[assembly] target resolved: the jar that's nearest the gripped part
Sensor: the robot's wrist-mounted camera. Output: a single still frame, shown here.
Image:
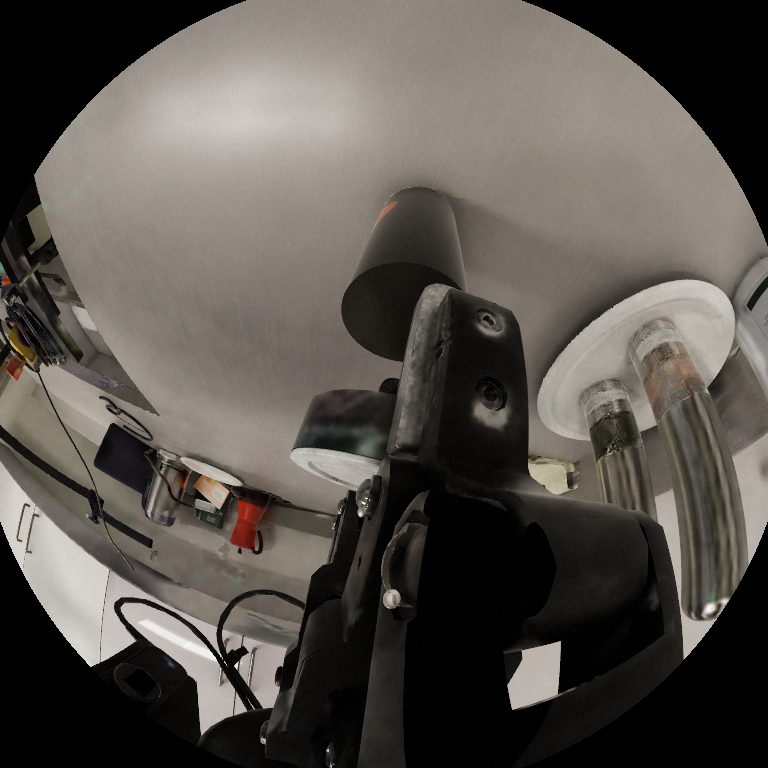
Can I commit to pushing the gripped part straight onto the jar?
No. Tilt the gripped part's back end 5° right and 6° towards the camera, pivoting on its leading end. Shift the gripped part 3 mm towards the camera. Then guide it straight on.
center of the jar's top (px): [405, 319]
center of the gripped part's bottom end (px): [390, 433]
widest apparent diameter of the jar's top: 130 px
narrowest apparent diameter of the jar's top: 99 px
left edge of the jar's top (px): [340, 312]
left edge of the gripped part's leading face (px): [310, 413]
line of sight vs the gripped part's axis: 71°
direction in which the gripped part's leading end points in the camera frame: [0.23, -0.84, 0.48]
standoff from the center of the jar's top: 37 mm
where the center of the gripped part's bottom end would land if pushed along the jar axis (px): [404, 327]
